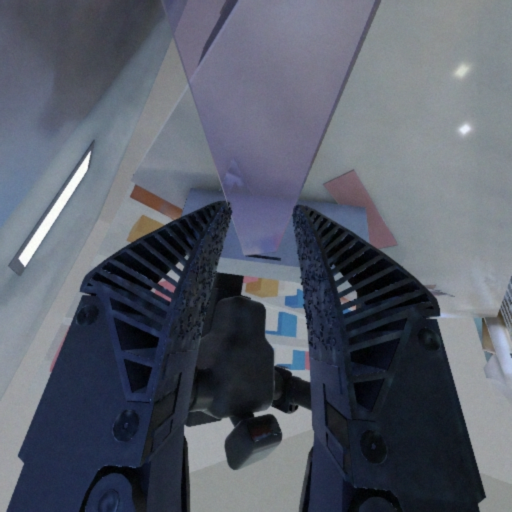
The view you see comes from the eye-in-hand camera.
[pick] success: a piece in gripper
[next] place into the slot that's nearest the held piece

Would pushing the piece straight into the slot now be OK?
No. Tilt the piece's back end 11° away from the camera, pivoting on its leading end. Turn it 15° clockwise, as seen from its back end. Shift the piece 2.8 mm right and 1.6 mm away from the camera. Then guide it straight in.
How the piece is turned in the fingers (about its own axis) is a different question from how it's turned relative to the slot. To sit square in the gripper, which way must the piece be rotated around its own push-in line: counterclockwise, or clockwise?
It must be rotated clockwise, by 11 degrees.
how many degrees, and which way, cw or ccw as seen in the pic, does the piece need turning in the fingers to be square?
11° cw
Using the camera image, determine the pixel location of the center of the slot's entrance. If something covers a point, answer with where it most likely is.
x=262, y=257
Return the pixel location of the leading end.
x=260, y=253
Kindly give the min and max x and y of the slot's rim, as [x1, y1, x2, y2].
[247, 254, 278, 260]
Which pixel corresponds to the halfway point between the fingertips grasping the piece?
x=263, y=194
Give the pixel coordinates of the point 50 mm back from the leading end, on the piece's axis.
x=261, y=236
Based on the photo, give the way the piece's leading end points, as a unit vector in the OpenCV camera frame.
[0.01, 0.21, 0.98]
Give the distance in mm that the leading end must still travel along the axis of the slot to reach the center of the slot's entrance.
11.4 mm
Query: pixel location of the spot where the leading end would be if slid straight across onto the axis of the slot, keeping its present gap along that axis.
x=263, y=252
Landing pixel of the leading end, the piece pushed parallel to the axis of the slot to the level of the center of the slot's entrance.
x=259, y=258
